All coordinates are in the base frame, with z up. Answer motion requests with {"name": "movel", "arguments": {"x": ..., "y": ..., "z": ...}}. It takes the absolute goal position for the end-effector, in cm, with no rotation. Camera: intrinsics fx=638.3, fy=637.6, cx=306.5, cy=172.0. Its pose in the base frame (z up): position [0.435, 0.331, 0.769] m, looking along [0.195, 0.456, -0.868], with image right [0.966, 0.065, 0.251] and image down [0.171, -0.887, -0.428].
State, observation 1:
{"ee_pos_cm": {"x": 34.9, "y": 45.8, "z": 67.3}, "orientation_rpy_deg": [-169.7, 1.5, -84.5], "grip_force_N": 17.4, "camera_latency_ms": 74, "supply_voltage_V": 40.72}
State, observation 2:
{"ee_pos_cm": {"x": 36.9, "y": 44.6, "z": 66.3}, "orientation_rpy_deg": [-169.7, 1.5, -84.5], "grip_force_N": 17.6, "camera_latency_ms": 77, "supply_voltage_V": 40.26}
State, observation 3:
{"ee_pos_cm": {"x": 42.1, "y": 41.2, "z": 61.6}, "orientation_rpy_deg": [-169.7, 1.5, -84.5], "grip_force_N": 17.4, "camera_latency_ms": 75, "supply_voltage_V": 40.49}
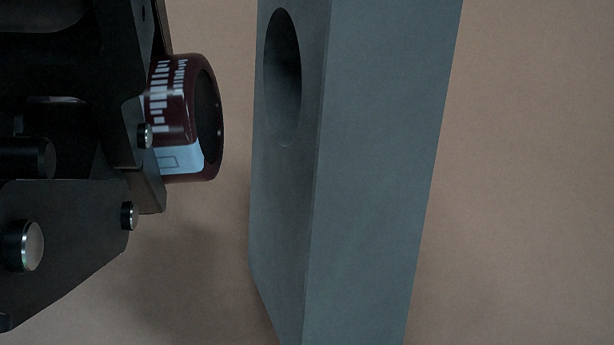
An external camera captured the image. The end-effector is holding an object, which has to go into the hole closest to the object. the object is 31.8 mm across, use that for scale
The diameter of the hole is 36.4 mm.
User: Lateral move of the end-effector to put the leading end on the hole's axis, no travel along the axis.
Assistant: {"name": "movel", "arguments": {"x": 41.8, "y": 42.3, "z": 61.5}}
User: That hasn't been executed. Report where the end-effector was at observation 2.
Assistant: {"x": 36.9, "y": 44.6, "z": 66.3}
